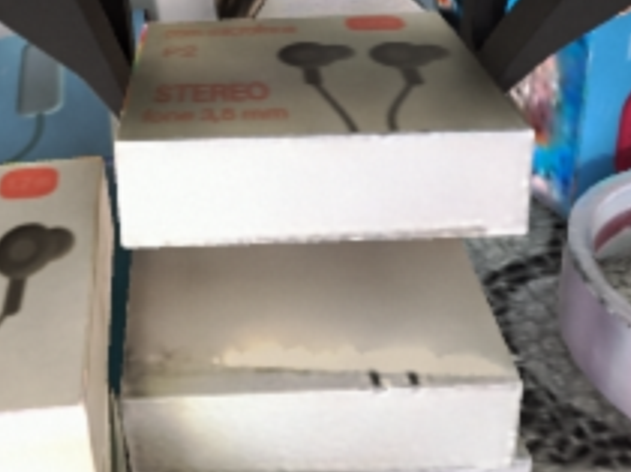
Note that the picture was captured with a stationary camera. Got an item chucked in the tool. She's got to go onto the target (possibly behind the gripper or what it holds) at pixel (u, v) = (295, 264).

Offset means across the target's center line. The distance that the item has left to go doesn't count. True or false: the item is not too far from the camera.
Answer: False
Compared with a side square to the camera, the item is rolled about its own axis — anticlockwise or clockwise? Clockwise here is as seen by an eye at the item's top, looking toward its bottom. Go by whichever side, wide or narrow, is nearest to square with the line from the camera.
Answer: anticlockwise
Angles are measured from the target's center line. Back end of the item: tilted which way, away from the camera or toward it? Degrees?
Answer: Away from the camera, 8°
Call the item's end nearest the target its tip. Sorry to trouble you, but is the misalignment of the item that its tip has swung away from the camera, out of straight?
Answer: No
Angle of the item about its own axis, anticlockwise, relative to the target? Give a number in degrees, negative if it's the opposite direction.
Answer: -1
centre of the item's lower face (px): (301, 160)
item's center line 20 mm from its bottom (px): (300, 79)
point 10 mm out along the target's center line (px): (293, 229)
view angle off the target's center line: 50°
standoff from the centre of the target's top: 17.7 mm
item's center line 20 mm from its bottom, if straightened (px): (298, 84)
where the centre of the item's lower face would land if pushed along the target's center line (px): (304, 222)
